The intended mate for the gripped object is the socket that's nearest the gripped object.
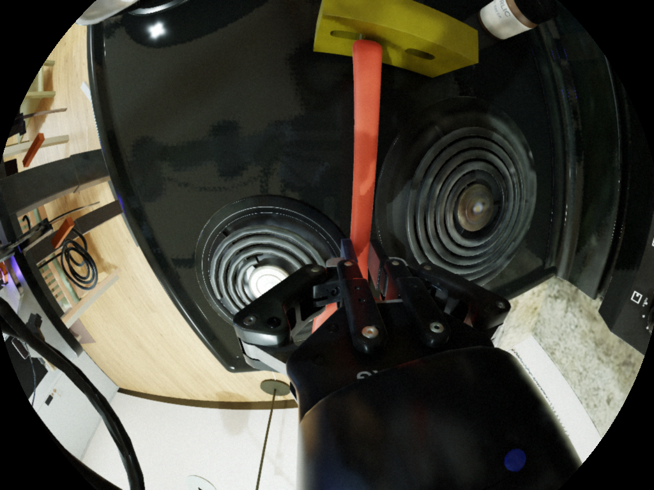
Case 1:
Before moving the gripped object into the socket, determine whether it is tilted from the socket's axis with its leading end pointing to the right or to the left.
Left
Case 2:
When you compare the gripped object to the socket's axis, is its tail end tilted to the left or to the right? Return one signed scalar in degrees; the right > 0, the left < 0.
4
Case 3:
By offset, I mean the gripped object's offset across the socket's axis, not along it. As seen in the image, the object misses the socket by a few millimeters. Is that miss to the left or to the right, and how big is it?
To the right, 13.4 mm
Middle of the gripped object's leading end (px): (367, 41)
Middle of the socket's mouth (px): (347, 35)
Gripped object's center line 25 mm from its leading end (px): (367, 72)
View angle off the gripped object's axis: 63°
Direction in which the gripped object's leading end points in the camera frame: [0.02, -0.91, -0.40]
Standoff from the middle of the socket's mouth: 3.8 mm
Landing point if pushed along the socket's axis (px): (367, 36)
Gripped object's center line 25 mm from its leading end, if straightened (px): (364, 72)
